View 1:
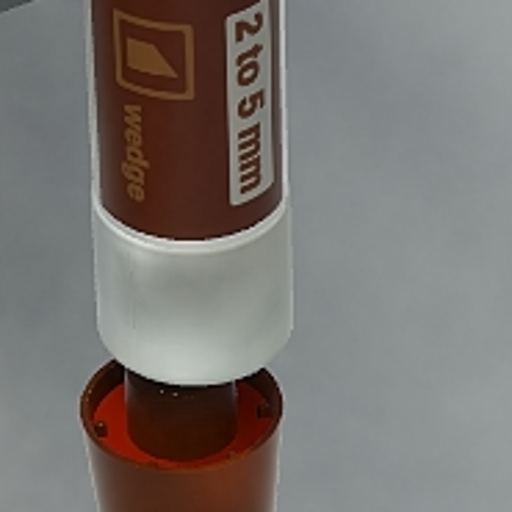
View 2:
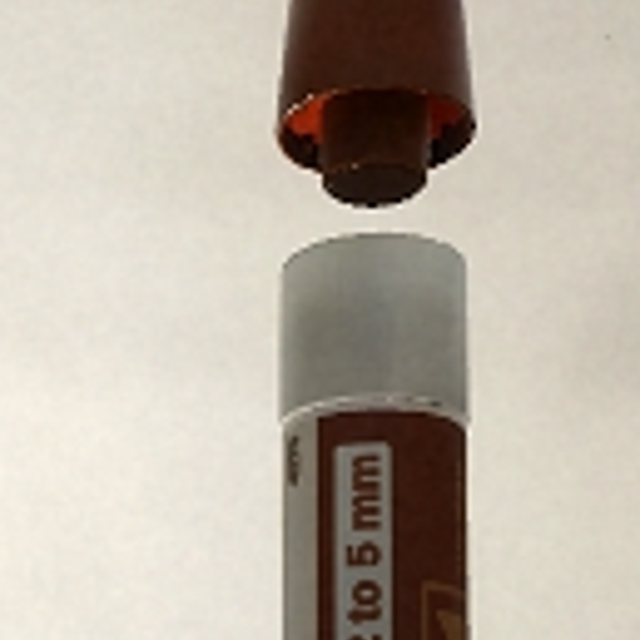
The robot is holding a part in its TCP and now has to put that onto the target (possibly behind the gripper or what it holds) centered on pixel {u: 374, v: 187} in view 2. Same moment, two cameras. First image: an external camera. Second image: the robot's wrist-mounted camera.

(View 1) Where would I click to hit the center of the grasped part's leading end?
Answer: (195, 324)

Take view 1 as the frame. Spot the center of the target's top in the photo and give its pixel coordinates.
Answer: (179, 361)

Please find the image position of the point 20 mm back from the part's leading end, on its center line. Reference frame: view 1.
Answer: (189, 152)

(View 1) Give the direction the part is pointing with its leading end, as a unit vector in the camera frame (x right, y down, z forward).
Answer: [-0.08, 0.70, 0.71]

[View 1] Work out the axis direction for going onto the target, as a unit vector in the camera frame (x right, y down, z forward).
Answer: [-0.07, 0.70, 0.71]

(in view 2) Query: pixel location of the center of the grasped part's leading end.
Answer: (372, 269)

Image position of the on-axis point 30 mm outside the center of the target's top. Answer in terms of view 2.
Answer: (373, 491)

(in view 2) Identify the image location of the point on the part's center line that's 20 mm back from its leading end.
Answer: (373, 470)

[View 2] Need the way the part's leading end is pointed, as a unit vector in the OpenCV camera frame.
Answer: [0.02, -0.99, 0.17]

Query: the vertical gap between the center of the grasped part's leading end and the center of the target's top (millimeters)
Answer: 7

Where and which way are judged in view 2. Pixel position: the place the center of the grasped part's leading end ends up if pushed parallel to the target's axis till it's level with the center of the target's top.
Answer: (373, 203)

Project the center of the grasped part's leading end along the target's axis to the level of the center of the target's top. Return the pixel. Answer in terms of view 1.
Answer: (198, 380)

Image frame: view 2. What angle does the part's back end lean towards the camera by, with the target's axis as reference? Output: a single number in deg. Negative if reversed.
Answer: -1

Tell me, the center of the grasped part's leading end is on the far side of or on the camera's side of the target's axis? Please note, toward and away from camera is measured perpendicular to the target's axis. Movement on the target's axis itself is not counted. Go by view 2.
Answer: far side

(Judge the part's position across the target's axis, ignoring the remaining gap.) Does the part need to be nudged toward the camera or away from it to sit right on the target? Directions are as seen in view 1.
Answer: Away from it

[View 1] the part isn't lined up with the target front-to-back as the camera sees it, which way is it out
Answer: forward, toward the camera
